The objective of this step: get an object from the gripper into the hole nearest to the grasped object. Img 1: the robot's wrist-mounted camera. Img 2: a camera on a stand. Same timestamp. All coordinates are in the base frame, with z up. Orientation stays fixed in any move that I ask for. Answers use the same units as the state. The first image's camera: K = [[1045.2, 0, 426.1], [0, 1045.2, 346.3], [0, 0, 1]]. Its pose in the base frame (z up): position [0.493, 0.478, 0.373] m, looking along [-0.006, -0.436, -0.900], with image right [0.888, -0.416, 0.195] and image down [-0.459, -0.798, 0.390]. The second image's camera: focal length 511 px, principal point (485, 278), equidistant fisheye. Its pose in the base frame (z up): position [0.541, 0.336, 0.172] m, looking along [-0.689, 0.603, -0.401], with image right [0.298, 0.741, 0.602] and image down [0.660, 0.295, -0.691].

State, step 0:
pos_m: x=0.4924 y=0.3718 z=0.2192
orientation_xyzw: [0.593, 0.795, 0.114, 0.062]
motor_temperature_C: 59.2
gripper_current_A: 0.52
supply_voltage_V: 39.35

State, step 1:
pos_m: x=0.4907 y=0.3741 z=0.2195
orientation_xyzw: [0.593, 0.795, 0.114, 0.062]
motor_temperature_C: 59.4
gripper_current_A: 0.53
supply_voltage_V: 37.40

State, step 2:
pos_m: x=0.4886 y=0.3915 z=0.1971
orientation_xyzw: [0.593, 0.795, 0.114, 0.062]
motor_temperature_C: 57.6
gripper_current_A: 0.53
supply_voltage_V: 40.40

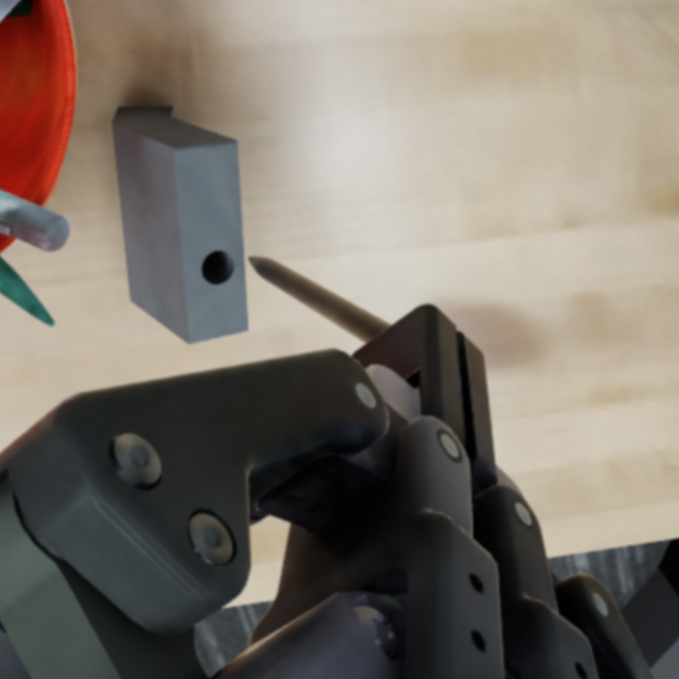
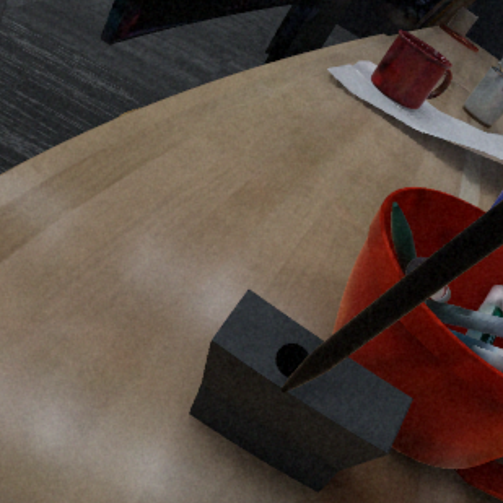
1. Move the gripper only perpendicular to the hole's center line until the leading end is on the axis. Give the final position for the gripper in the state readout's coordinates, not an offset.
x=0.4799 y=0.3939 z=0.2012
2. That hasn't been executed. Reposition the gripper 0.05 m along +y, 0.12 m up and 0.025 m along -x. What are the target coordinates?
x=0.4636 y=0.4415 z=0.3171
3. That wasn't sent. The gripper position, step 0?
x=0.4924 y=0.3718 z=0.2192
